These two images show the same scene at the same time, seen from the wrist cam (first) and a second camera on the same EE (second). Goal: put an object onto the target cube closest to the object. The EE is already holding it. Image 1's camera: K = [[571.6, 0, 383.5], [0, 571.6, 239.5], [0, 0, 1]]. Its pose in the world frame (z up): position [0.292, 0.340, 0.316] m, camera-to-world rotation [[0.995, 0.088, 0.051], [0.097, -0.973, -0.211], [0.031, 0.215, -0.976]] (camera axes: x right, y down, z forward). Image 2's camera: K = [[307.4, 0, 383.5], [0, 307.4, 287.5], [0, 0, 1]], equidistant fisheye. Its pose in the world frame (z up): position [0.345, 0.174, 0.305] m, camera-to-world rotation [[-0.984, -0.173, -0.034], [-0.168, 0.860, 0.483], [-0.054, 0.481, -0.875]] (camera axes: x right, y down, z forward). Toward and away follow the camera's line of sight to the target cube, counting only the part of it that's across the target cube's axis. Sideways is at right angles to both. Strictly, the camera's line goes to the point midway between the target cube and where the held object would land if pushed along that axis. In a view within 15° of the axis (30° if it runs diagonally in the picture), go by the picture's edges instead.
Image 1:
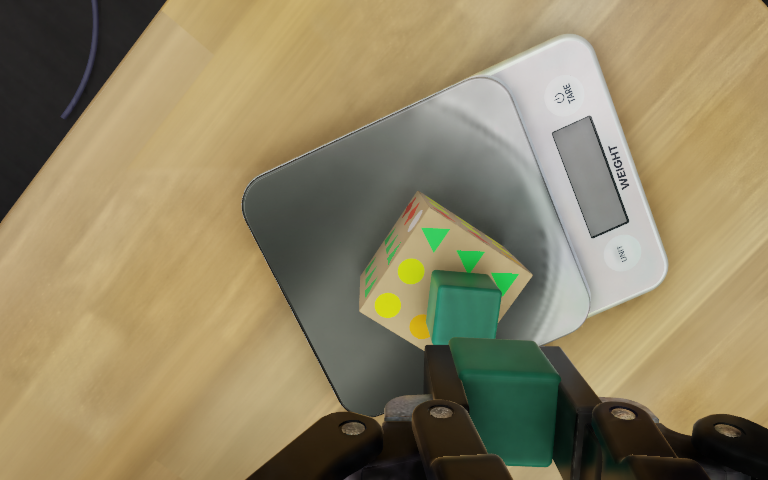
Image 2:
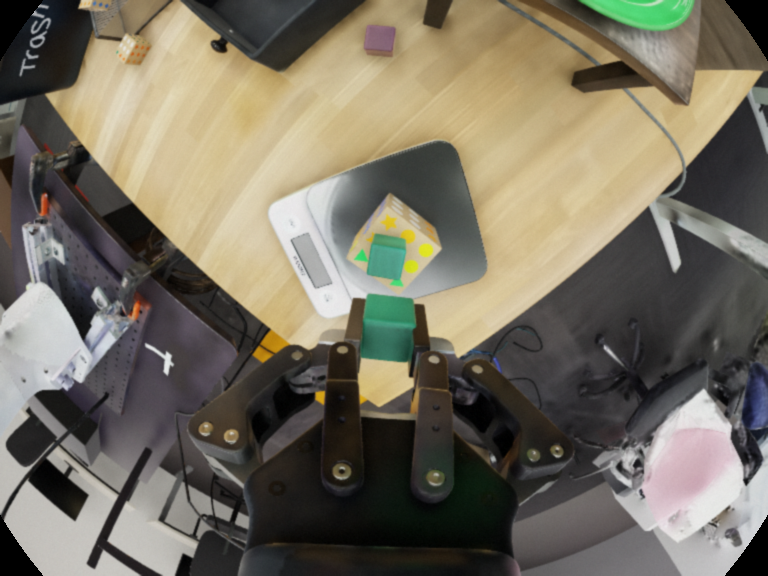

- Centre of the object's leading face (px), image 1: (488, 378)
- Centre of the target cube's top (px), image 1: (467, 319)
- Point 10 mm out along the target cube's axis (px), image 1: (471, 328)
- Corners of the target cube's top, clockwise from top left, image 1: (439, 286), (503, 291), (494, 351), (431, 346)
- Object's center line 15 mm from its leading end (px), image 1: (499, 402)
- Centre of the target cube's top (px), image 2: (385, 263)
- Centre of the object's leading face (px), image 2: (387, 313)
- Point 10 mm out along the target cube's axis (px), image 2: (385, 269)
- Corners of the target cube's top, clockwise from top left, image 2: (371, 244), (406, 250), (399, 281), (366, 275)
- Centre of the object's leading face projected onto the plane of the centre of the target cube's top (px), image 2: (391, 268)
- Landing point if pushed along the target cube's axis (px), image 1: (457, 310)
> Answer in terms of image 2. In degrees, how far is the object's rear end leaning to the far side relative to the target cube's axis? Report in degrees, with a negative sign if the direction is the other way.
1
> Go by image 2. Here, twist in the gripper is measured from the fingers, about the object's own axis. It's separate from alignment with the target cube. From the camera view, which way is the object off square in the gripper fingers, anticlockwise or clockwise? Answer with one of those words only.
clockwise
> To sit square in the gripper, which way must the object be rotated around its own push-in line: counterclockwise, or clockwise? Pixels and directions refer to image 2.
It must be rotated counterclockwise, by 2 degrees.
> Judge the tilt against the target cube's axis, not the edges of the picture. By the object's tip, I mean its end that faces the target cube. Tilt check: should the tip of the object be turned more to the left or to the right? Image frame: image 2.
right
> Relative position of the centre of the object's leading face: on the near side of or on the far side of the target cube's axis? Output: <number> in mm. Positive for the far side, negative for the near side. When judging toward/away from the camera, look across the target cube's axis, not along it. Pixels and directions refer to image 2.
4
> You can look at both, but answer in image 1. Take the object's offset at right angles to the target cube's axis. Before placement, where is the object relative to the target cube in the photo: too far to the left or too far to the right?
It's too far to the left.
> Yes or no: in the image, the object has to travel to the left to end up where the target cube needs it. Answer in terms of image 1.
No
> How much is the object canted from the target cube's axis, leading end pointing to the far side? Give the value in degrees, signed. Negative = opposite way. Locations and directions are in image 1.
2
